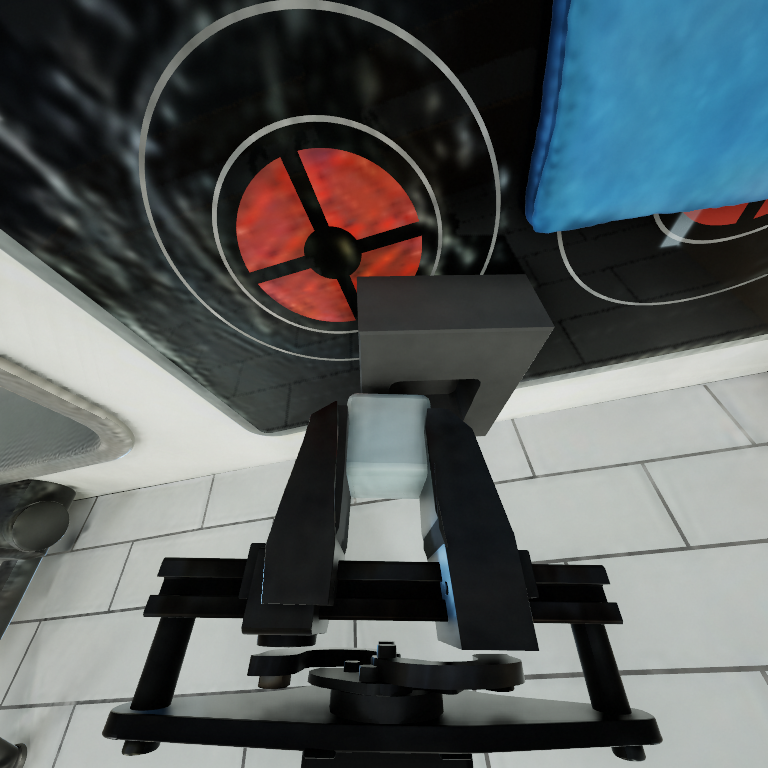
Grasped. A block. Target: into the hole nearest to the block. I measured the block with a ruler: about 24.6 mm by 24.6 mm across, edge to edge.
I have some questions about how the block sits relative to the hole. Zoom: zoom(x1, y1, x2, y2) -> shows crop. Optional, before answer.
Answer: zoom(230, 220, 600, 590)
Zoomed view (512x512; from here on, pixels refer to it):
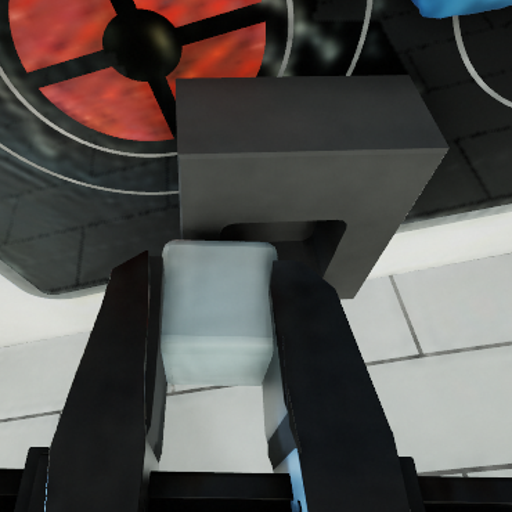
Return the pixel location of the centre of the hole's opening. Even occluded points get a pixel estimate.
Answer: (276, 256)
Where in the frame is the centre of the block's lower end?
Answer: (218, 266)
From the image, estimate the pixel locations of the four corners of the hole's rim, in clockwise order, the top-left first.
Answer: (221, 223), (350, 219), (320, 283), (215, 287)
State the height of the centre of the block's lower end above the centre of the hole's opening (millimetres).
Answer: 5
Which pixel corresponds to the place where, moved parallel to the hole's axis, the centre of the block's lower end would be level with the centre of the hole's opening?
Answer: (216, 247)
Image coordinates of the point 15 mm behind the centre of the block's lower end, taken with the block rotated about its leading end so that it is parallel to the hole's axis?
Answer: (223, 325)
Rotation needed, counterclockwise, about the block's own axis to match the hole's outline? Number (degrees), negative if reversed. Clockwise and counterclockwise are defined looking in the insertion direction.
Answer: 0
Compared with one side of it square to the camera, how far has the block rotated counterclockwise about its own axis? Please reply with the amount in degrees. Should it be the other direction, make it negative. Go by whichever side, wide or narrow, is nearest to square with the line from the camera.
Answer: -2
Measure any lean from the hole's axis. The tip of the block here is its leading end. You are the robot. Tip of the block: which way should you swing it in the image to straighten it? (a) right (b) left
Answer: b
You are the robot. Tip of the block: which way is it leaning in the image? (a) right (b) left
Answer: a
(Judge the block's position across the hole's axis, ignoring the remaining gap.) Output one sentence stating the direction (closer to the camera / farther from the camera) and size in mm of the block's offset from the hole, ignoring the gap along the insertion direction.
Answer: The block is 8 mm closer to the camera.
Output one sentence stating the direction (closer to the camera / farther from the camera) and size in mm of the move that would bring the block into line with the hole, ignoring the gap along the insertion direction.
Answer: Move it 8 mm farther from the camera.
